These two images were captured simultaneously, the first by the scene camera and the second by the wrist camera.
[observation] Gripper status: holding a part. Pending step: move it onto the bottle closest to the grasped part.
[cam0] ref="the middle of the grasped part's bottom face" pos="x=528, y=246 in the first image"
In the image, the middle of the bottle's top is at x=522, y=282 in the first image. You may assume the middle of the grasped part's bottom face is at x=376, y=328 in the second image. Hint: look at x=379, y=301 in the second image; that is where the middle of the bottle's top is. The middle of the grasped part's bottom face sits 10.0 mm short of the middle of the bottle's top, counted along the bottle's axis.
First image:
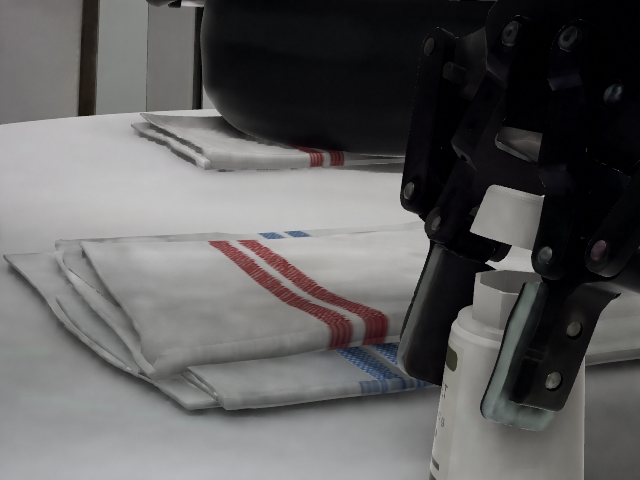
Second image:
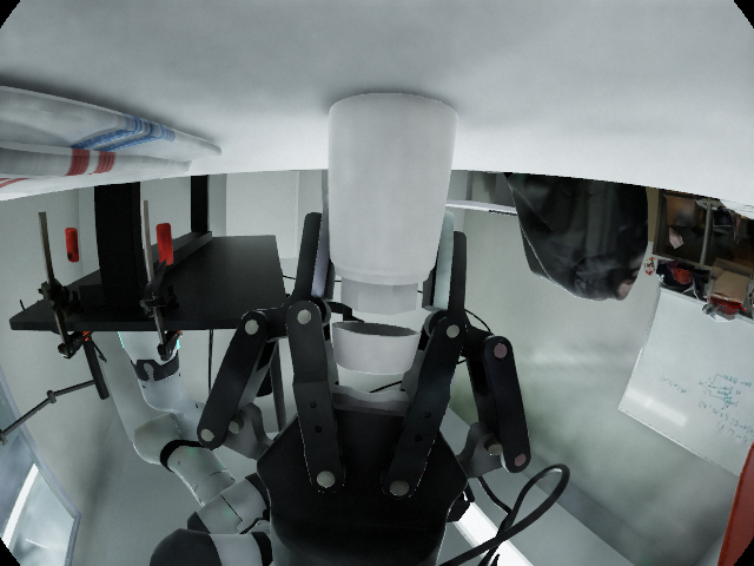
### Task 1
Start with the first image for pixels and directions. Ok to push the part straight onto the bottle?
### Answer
Not yet. Swing the part's tail end 10 degrees to the left and 11 degrees toward the viewer, pivoting on its leading end. Move the part 1.5 mm toward the viewer. Then guide it straight on.
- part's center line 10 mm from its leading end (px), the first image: x=538, y=212
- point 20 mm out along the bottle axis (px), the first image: x=528, y=212
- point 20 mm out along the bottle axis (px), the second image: x=376, y=350
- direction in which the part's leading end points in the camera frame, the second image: [0.10, -1.00, 0.00]
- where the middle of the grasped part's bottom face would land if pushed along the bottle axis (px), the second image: x=377, y=302
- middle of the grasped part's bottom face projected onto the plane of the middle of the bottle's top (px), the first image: x=525, y=281
